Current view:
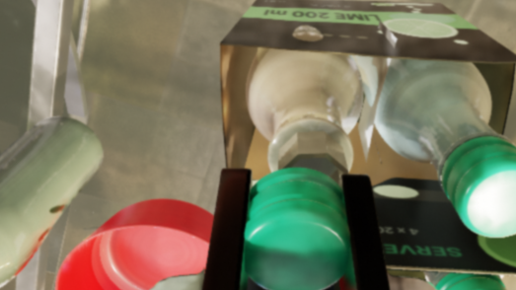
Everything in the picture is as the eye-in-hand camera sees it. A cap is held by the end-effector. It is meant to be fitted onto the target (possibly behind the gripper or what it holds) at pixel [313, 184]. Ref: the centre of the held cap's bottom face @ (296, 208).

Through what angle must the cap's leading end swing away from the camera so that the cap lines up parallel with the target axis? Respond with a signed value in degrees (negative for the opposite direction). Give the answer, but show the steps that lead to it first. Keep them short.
If it were straight, the cap would be seen about 36° from end-on
It's seen about 41° from end-on
Its rear end leans 41 - 36 = 5° farther from the camera, so its leading end points closer to the camera
Answer: +5
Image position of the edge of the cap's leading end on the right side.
(346, 205)
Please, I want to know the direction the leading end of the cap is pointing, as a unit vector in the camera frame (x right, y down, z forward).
[-0.04, -0.46, 0.89]
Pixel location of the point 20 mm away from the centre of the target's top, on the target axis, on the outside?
(317, 232)
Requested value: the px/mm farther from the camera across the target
3.1
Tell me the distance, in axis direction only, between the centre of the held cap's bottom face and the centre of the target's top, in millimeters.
10.2 mm
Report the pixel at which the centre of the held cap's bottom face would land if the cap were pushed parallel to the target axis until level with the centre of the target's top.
(295, 185)
